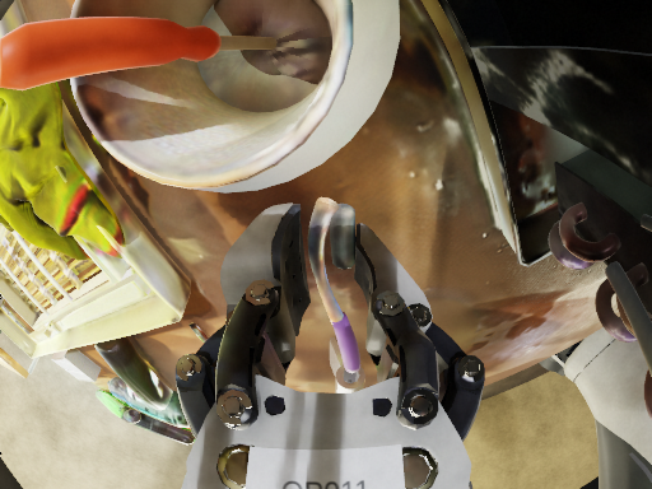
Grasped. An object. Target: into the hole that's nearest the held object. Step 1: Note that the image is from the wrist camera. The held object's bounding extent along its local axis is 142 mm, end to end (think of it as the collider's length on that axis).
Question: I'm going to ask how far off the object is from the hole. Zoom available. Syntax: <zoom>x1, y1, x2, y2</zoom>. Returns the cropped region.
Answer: <zoom>280, 300, 410, 430</zoom>
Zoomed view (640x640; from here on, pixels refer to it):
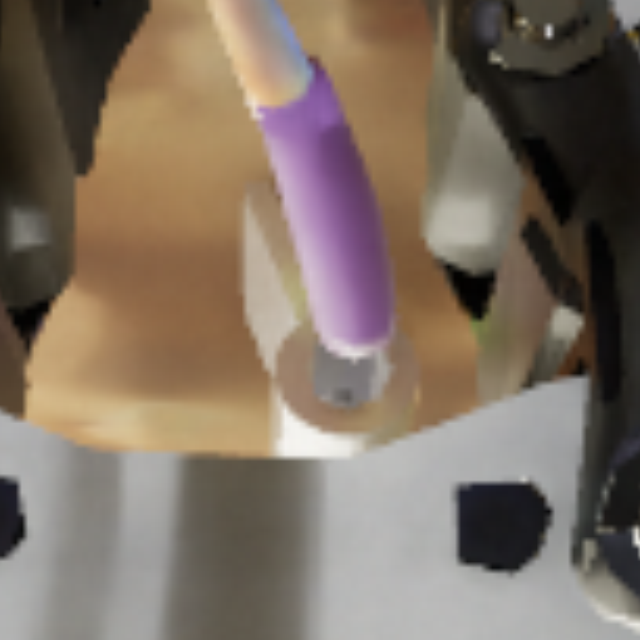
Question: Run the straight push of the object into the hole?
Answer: Not yet. Tilt the object's rear end 7.9° to the right and 2.6° further from the camera, pivoting on its leading end. Shift the object 2.6 mm further from the camera. Then push it straight in.
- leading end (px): (356, 323)
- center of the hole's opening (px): (347, 370)
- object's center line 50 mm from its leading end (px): (322, 144)
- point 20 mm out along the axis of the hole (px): (354, 313)
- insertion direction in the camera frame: [0.01, 0.80, 0.60]
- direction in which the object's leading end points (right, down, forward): [0.16, 0.77, 0.61]
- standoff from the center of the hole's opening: 21.5 mm
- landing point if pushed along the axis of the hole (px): (349, 384)
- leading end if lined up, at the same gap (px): (355, 308)
